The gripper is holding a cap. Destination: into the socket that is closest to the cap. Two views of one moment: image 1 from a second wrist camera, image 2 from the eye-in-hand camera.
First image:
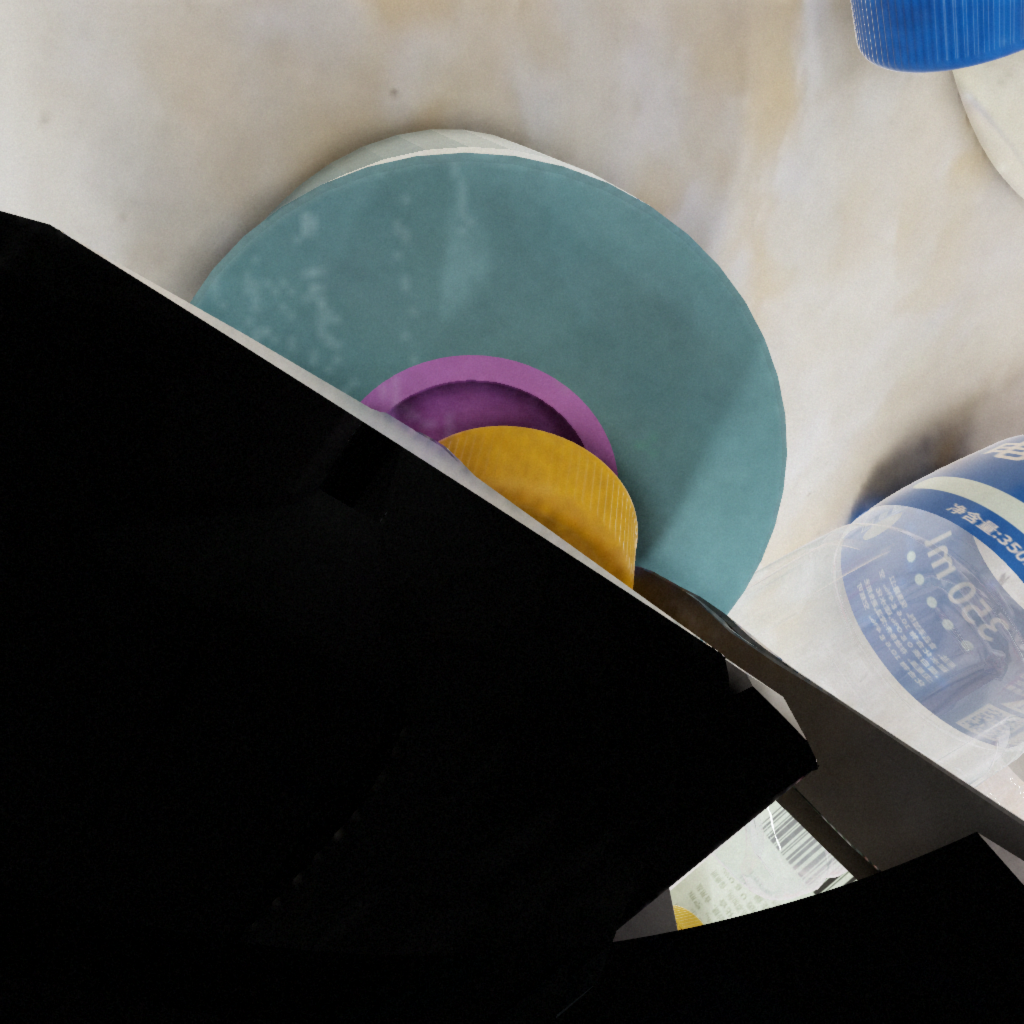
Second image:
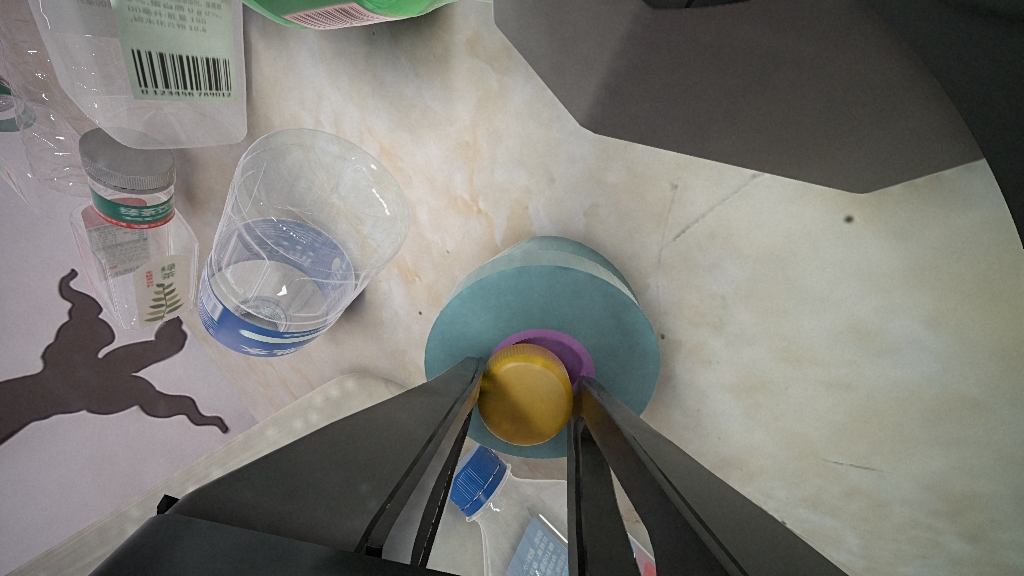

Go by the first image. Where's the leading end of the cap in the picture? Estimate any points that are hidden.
[514, 527]
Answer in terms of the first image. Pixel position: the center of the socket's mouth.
[473, 497]
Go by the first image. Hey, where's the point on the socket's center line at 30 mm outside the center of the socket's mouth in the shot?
[468, 637]
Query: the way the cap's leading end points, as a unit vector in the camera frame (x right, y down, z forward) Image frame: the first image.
[0.14, -0.63, 0.76]
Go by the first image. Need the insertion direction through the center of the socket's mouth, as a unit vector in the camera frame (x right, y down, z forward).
[-0.03, -0.45, 0.89]
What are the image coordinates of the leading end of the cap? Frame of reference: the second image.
[524, 387]
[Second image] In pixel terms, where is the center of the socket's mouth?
[539, 376]
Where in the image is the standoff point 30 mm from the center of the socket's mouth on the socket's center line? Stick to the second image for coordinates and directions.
[542, 448]
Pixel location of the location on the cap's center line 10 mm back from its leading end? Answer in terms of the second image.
[525, 401]
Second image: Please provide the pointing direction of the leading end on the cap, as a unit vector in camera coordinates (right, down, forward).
[-0.01, -0.14, 0.99]
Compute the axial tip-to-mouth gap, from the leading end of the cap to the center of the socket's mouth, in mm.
5.2 mm
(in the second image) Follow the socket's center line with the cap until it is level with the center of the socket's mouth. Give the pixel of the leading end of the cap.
[524, 377]
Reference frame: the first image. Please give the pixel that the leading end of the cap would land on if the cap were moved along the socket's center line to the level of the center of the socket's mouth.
[513, 508]
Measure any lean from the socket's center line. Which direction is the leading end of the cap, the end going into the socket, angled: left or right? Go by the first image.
right
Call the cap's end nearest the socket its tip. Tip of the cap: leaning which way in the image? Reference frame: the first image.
Right
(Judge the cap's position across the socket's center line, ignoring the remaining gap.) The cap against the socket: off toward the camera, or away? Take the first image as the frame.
away
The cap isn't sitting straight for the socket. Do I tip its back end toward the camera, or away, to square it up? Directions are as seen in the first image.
Toward
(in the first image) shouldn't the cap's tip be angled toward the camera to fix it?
no
